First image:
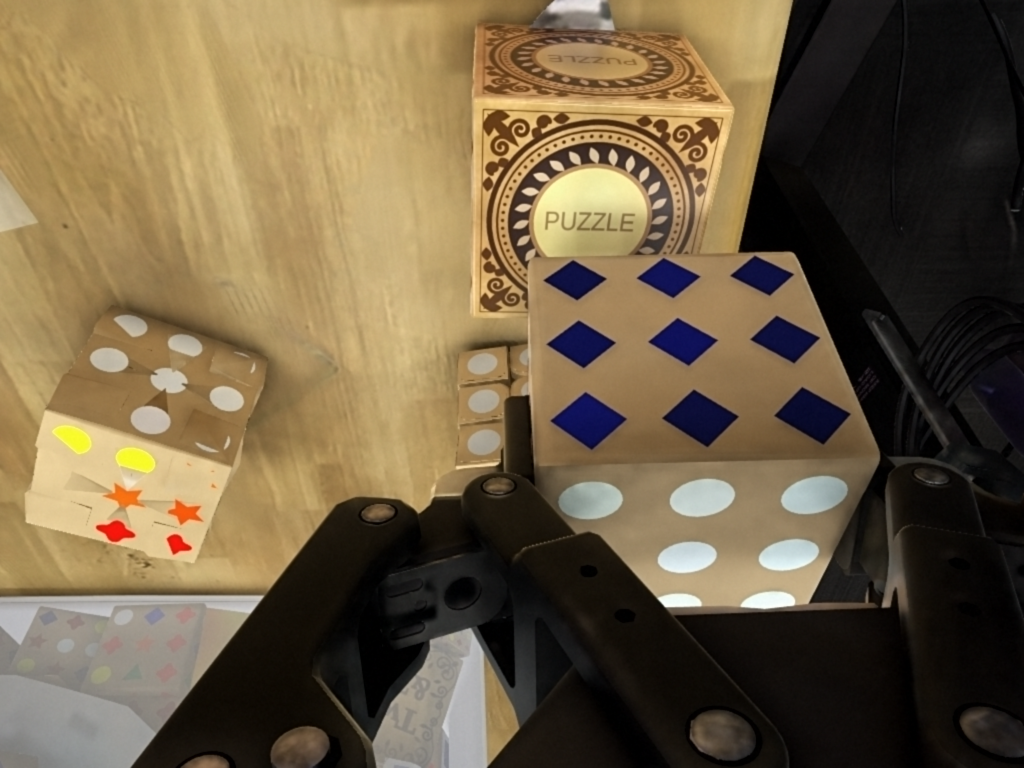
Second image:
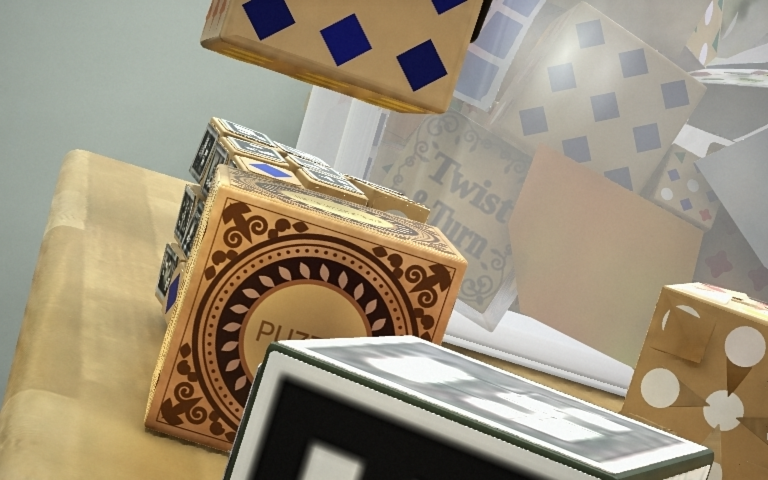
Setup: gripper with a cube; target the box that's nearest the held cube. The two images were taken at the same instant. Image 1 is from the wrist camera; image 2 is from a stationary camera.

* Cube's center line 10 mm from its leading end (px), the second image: (329, 41)
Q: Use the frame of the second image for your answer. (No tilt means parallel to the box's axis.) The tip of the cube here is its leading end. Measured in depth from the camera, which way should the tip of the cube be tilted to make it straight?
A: Away from the camera
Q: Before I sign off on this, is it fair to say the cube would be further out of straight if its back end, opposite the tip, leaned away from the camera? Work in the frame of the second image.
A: Yes
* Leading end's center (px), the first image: (647, 347)
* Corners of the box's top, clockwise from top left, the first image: (470, 97), (737, 104), (687, 323), (469, 320)
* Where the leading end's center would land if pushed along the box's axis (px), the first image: (631, 283)
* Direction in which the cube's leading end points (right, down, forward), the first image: [-0.01, -0.72, 0.69]
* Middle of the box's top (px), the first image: (590, 222)
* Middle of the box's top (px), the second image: (337, 207)
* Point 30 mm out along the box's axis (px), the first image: (605, 293)
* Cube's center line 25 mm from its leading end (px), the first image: (662, 428)
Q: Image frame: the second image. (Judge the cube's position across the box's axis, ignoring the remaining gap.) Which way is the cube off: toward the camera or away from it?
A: Away from the camera, 16.4 mm.
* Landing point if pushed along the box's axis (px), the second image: (283, 184)
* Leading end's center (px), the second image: (316, 80)
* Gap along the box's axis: 26.2 mm
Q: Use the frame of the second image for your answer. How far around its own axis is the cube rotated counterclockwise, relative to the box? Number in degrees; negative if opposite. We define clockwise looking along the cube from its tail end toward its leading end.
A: 4
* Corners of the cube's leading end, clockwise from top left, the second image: (196, 47), (217, 41), (446, 117), (403, 115)
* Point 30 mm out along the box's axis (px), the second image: (375, 85)
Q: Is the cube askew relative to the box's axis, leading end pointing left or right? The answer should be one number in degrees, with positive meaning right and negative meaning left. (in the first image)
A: 2
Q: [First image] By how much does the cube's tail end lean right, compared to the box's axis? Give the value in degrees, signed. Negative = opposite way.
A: -2
